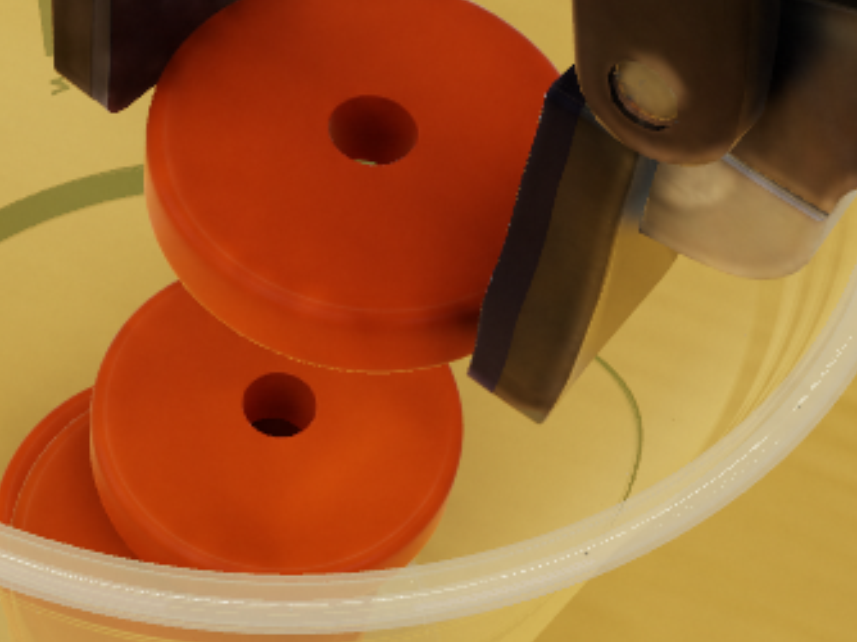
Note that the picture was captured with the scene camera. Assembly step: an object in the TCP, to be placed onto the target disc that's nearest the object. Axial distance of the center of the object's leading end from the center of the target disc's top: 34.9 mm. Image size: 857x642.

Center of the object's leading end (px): (361, 195)
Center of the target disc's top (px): (279, 403)
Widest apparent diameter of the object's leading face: 433 px
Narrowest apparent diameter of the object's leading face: 342 px
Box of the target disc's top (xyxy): [94, 252, 462, 574]
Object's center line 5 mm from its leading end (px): (367, 159)
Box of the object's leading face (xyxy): [145, 34, 575, 380]
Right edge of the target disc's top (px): (464, 431)
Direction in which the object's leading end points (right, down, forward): [-0.09, 0.65, 0.76]
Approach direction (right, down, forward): [-0.08, 0.64, 0.76]
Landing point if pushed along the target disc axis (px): (326, 402)
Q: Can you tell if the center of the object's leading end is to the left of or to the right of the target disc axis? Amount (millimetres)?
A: Right, 4.7 mm
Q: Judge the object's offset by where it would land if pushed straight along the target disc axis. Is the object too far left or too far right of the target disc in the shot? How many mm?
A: Right, 4.7 mm
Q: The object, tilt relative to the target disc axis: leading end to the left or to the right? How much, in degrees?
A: 0 degrees
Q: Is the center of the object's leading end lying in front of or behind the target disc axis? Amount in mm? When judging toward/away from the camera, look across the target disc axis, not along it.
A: Behind, 1.0 mm
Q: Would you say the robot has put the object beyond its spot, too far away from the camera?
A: Yes
